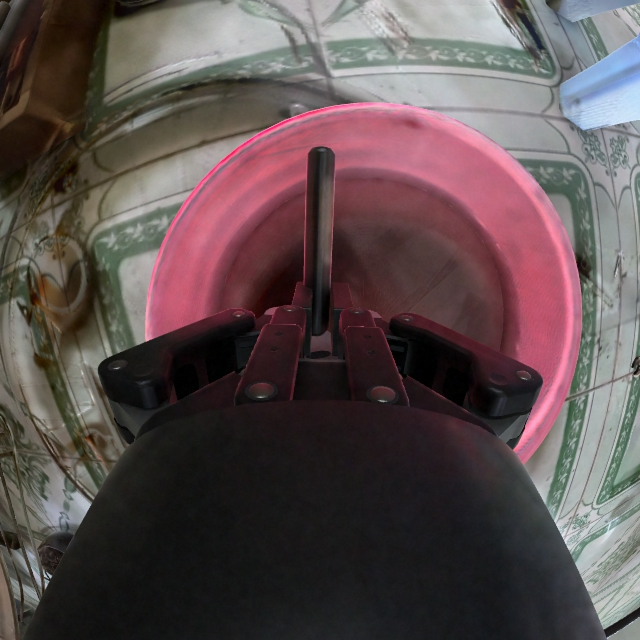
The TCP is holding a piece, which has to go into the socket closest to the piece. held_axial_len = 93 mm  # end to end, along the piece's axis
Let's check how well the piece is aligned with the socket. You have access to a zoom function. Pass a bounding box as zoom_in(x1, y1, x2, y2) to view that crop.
zoom_in(260, 230, 410, 380)
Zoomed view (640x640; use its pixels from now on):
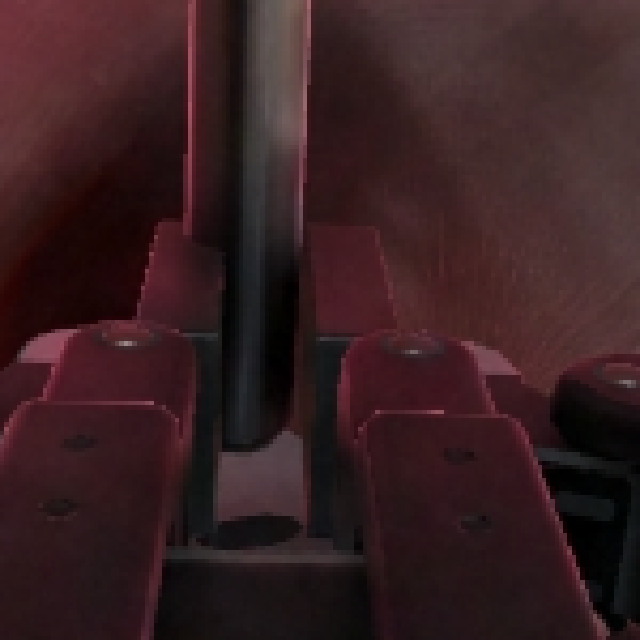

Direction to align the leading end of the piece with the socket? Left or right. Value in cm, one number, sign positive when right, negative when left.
0.0

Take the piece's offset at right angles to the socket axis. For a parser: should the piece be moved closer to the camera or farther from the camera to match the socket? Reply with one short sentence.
It should be moved farther from the camera.

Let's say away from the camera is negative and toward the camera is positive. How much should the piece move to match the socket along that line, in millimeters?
-8 mm

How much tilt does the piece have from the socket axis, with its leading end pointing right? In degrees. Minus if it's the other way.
-7

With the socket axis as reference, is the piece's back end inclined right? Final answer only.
Yes

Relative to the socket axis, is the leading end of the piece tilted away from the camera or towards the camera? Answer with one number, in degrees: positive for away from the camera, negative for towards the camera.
11

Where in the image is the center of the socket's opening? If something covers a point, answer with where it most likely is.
(248, 531)

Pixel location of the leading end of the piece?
(236, 448)

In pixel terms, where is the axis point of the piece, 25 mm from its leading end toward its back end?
(242, 250)

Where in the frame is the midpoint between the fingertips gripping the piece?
(265, 316)

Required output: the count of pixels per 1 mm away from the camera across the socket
2.5

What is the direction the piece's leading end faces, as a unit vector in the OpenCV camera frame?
[-0.03, 0.92, 0.39]

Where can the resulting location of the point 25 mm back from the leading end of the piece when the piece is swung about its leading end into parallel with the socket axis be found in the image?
(214, 243)

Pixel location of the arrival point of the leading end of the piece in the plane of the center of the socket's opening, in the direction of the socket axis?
(248, 552)

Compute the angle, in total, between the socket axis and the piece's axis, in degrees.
13
